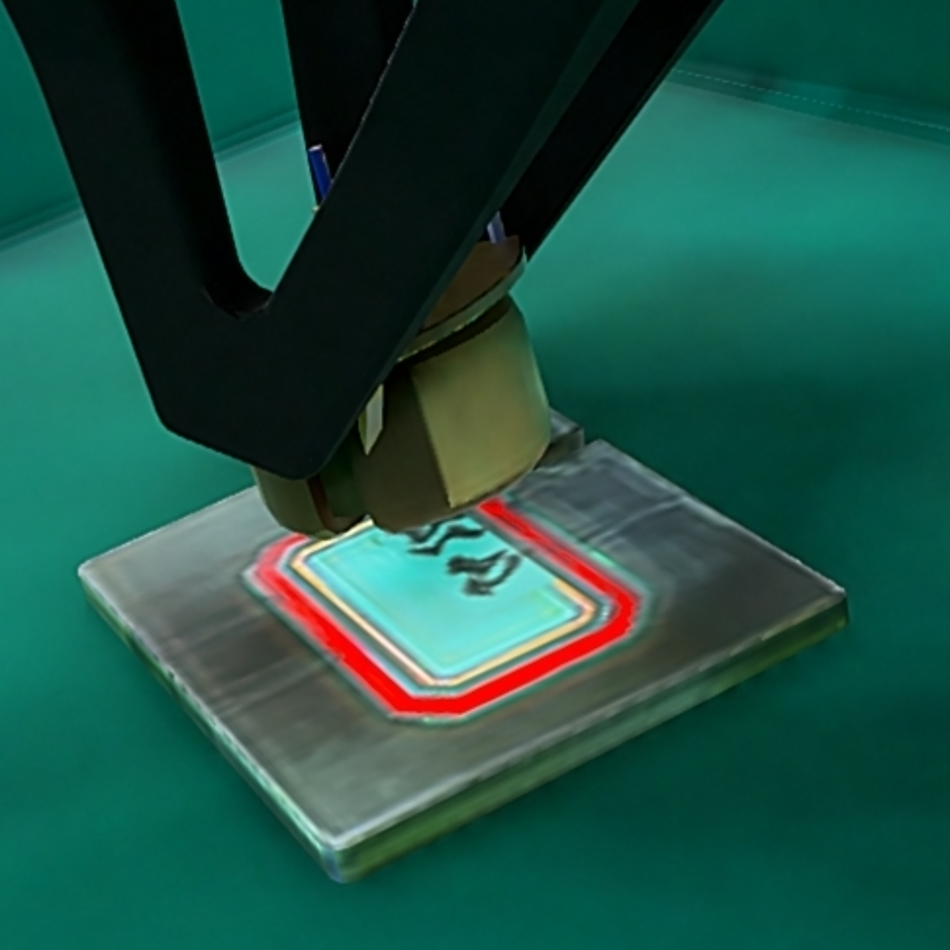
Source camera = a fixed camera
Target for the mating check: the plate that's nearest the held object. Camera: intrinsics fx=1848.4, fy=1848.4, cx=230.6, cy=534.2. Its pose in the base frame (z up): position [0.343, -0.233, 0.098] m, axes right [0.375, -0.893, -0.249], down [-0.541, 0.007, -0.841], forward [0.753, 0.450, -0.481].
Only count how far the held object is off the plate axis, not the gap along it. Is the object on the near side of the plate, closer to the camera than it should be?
No
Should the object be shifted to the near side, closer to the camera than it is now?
Yes
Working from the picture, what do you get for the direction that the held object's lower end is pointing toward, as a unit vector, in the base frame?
[-0.13, -0.13, -0.98]
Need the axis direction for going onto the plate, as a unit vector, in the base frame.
[0.00, 0.00, -1.00]
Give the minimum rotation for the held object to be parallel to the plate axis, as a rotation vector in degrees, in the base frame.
[8, -8, 0]
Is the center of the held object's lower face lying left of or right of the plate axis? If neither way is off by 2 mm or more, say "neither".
neither
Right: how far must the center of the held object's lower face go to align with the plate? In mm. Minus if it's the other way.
-0.4
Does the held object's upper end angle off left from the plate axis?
yes
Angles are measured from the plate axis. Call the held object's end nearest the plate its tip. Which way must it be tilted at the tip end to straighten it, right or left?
left
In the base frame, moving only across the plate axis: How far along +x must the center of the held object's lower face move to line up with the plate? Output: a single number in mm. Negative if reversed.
-1.0
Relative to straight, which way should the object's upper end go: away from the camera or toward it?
Its upper end should go toward the camera.
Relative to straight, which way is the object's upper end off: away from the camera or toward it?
Its upper end is off away from the camera.
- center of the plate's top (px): [429, 569]
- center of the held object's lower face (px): [415, 488]
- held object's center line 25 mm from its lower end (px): [333, 225]
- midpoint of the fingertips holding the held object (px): [326, 383]
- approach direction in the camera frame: [0.25, 0.84, 0.48]
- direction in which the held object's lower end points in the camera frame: [0.31, 0.90, 0.31]
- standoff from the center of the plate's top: 8.1 mm
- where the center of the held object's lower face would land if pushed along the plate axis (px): [432, 563]
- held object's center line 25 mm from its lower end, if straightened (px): [355, 233]
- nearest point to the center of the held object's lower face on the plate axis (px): [411, 494]
